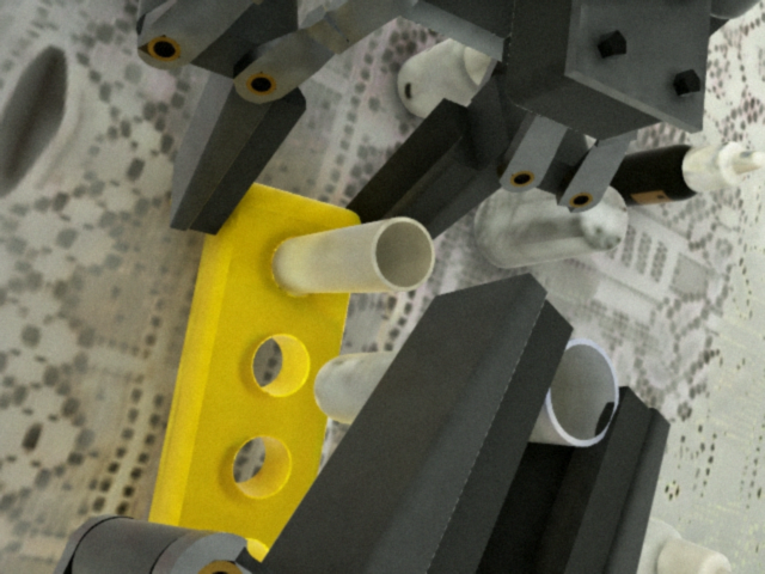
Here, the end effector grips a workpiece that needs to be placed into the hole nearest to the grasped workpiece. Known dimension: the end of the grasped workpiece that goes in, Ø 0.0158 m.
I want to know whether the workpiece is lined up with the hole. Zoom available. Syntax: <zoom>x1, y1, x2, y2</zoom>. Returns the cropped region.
<zoom>210, 250, 420, 460</zoom>
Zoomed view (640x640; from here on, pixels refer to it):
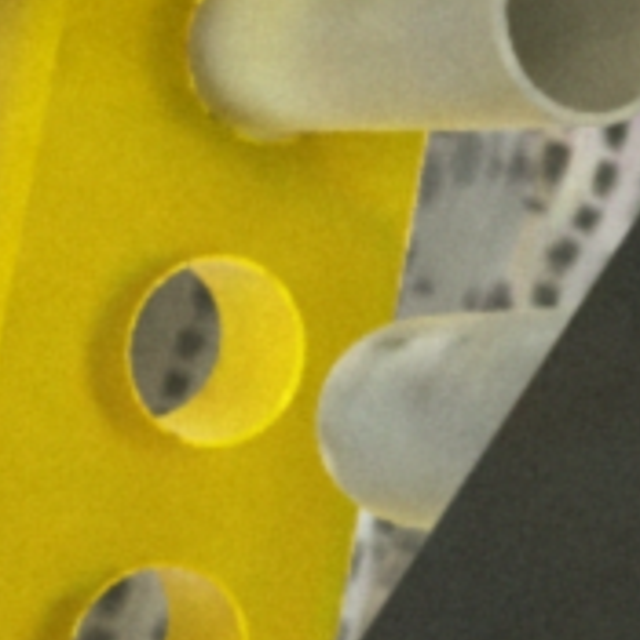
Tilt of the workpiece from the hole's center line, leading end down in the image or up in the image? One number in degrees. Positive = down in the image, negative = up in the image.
6
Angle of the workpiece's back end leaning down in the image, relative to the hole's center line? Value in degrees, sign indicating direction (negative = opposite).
-6
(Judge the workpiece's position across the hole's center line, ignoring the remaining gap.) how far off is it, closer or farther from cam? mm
farther, 1.8 mm
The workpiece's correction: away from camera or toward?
Toward the camera.
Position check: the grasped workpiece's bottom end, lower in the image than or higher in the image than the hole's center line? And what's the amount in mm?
lower, 2.8 mm
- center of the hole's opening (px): (217, 351)
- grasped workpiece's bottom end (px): (382, 421)
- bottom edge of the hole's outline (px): (196, 441)
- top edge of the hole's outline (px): (237, 262)
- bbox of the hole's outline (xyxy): [131, 260, 300, 441]
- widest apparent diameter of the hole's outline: 182 px
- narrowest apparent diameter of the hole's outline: 166 px
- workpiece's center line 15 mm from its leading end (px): (488, 423)
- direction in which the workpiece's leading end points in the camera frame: [-0.56, 0.10, 0.82]
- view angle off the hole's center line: 24°
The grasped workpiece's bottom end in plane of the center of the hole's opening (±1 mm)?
no
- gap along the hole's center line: 30.0 mm
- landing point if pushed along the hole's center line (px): (227, 386)
